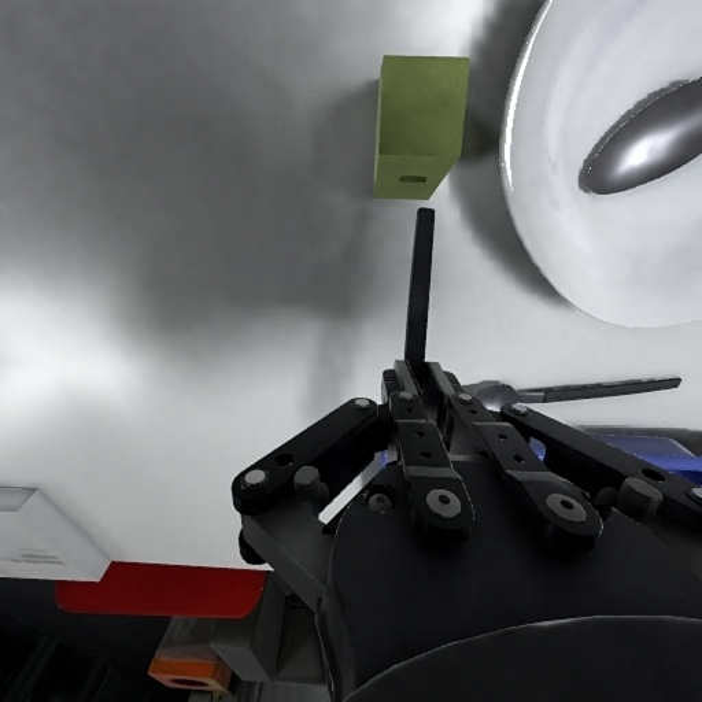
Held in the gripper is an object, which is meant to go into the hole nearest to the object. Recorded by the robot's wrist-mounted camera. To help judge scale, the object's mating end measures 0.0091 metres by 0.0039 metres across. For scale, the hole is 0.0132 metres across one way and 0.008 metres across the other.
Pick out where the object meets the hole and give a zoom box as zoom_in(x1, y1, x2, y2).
zoom_in(370, 140, 510, 280)
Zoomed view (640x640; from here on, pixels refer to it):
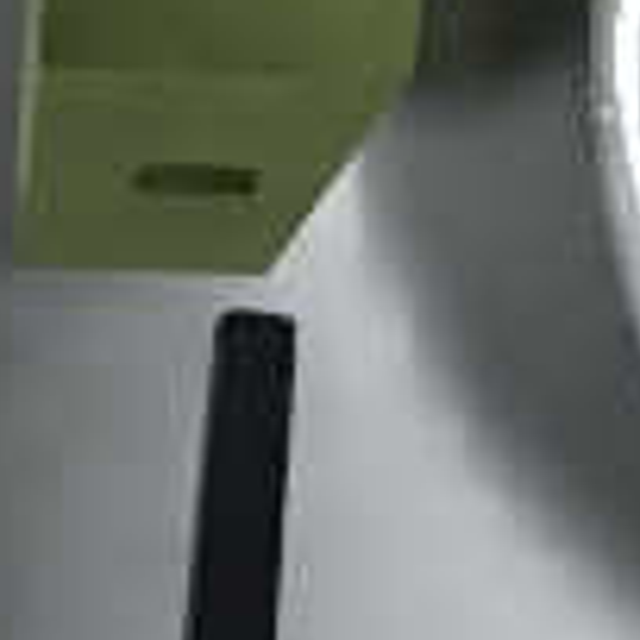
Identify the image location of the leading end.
(257, 311)
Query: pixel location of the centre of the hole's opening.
(196, 179)
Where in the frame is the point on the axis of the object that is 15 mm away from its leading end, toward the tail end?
(245, 461)
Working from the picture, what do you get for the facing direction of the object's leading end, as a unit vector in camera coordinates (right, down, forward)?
[0.04, -0.98, -0.19]
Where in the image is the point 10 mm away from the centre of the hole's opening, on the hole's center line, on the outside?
(188, 284)
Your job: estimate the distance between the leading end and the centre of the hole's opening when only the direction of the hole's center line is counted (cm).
1.18
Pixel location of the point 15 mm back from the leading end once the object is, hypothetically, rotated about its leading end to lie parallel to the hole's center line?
(245, 460)
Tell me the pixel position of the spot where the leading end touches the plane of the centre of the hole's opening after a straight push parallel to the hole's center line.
(267, 190)
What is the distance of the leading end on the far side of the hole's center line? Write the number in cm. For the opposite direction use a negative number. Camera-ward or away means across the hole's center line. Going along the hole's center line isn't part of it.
0.35
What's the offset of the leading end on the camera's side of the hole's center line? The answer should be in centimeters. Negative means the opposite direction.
-0.35
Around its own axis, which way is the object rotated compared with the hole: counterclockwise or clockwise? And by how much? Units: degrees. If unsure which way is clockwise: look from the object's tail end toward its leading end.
Unclear from this view: probably between 26° clockwise and 7° counterclockwise. A closer look or another angle would help.
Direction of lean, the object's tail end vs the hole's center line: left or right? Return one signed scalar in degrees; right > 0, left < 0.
0
